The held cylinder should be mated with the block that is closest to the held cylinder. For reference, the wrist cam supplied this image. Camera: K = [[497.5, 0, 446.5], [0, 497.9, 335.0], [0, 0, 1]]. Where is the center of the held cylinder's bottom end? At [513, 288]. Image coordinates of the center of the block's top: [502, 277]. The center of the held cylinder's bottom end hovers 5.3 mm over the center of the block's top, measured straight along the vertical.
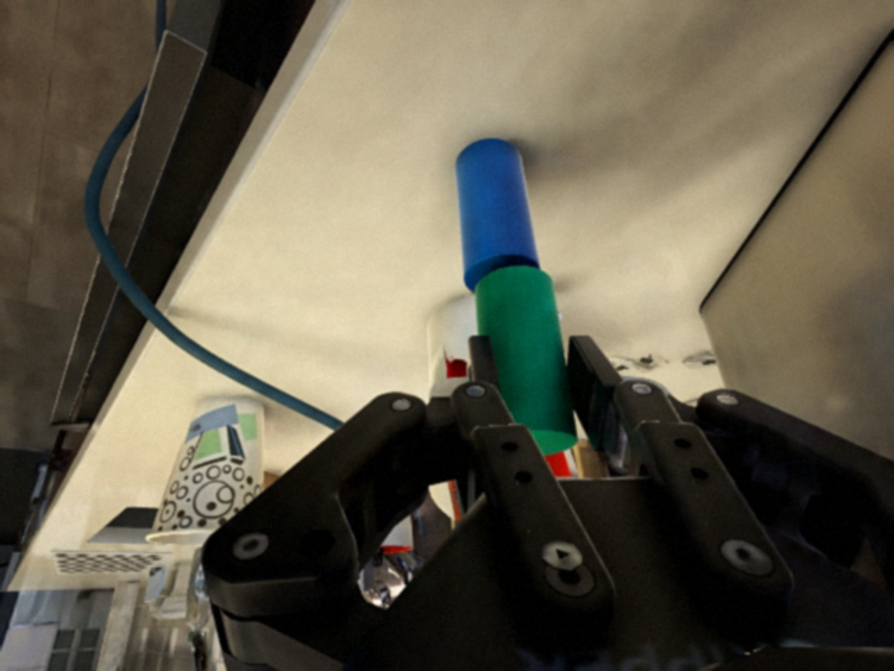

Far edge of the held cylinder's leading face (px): [515, 308]
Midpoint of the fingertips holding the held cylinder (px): [524, 363]
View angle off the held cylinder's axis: 57°
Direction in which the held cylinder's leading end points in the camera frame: [-0.03, -0.88, 0.48]
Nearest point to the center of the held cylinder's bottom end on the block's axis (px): [503, 289]
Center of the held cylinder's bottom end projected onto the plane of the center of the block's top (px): [511, 276]
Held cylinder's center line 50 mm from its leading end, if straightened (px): [530, 414]
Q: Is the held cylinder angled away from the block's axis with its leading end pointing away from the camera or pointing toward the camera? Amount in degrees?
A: 0°
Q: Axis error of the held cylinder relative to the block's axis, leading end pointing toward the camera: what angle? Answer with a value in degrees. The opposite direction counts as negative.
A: 0
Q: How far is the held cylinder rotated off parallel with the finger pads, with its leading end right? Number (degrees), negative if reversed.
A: -1
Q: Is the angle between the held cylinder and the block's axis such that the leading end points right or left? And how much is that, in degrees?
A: Right, 1°
